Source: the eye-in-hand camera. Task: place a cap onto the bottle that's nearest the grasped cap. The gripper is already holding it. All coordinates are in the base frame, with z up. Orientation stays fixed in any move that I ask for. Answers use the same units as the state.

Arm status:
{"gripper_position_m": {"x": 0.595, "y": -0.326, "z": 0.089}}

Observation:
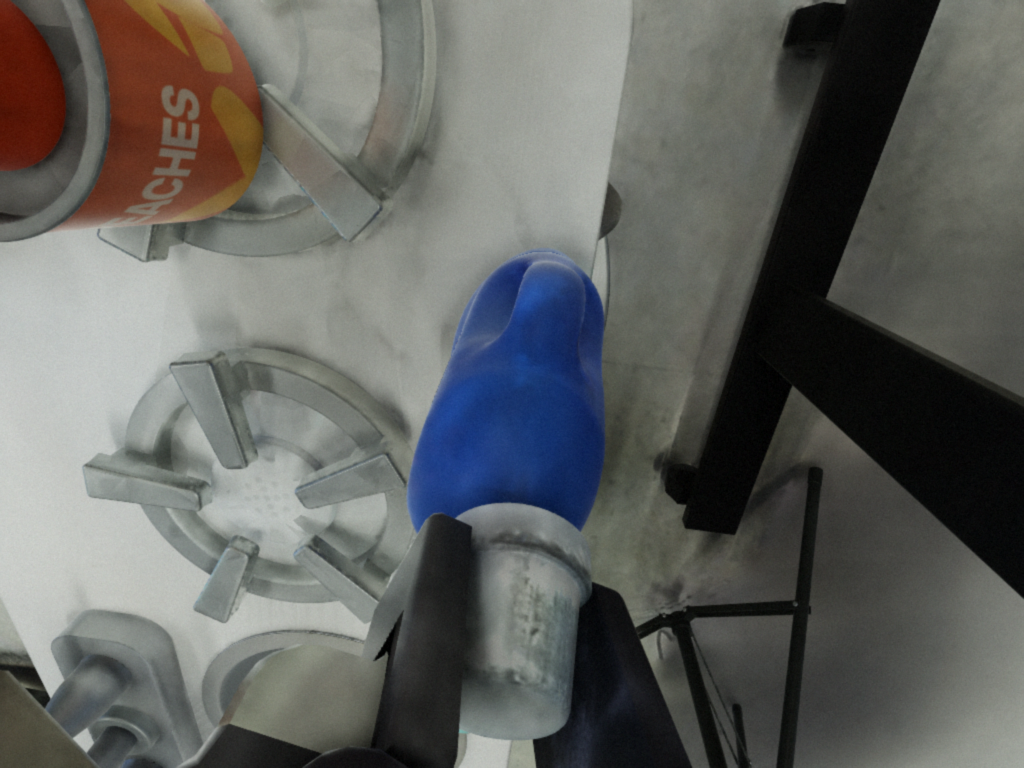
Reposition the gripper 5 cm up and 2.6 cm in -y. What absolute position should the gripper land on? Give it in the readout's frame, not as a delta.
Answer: {"x": 0.595, "y": -0.352, "z": 0.139}
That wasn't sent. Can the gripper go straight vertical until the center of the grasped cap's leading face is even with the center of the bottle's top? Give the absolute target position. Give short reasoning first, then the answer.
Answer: Now at {"x": 0.595, "y": -0.326, "z": 0.089}
Move by {"x": 0.000, "y": 0.000, "z": -0.004}
x: 0.595 + 0.000 = 0.595
y: -0.326 + 0.000 = -0.326
z: 0.089 - 0.004 = 0.085
Final answer: {"x": 0.595, "y": -0.326, "z": 0.085}
